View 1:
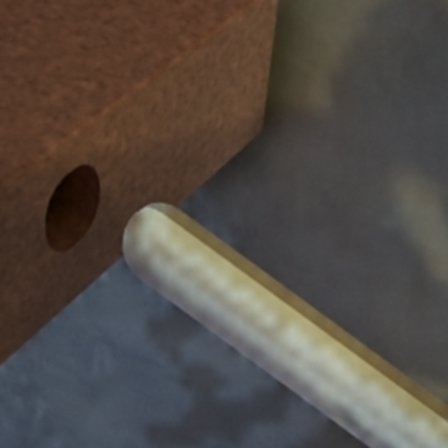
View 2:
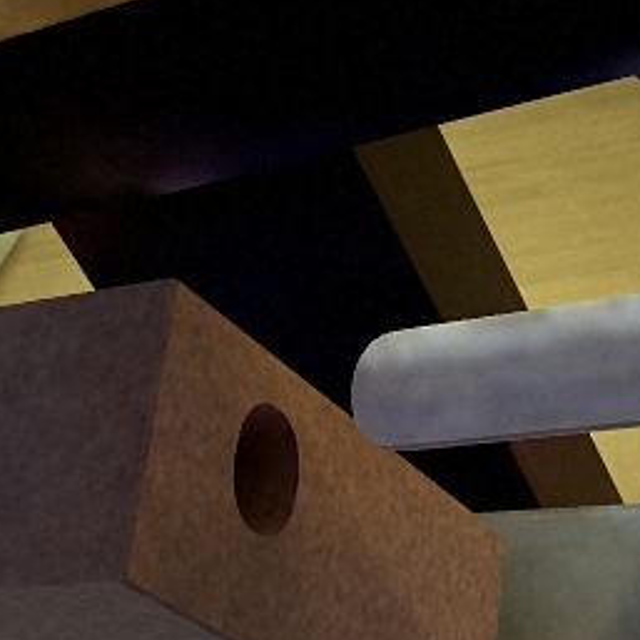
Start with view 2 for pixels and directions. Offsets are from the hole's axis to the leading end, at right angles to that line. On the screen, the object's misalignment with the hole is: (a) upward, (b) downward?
(a) upward
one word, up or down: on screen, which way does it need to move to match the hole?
down
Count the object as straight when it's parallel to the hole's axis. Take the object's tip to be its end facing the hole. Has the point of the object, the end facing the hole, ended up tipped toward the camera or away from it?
Away from it
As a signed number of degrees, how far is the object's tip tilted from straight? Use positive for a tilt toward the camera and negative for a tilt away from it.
-6°
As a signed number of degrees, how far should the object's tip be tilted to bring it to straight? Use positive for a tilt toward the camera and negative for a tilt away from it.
+6°
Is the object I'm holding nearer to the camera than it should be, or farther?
It's farther than it should be.
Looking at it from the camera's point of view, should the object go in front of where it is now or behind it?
front
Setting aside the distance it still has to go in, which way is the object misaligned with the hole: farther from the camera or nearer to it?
Farther
